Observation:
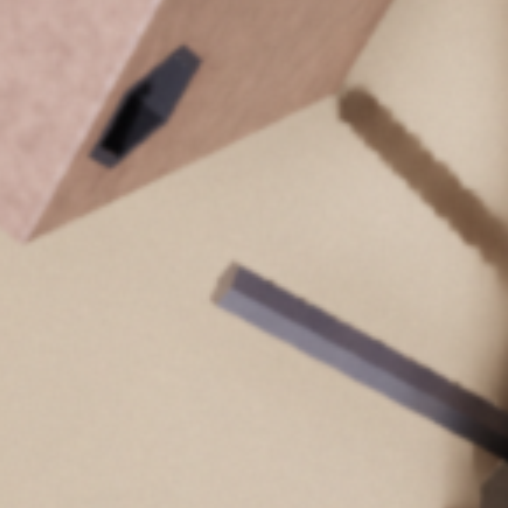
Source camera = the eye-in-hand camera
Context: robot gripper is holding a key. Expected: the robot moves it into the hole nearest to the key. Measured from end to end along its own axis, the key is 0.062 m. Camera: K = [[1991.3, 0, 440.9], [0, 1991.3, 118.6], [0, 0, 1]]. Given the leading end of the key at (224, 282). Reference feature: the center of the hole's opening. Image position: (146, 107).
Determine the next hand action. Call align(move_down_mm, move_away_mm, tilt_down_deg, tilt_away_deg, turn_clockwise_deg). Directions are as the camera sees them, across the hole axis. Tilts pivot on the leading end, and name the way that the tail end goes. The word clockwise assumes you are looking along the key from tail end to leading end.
align(-7.0, -12.5, 9, -30, 0)

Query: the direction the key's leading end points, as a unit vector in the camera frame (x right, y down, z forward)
[-0.80, -0.49, -0.34]

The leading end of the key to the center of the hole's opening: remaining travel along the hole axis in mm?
10.8 mm

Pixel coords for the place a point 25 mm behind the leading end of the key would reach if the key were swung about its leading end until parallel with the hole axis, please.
(460, 474)

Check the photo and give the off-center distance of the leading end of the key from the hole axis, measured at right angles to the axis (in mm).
14.3 mm
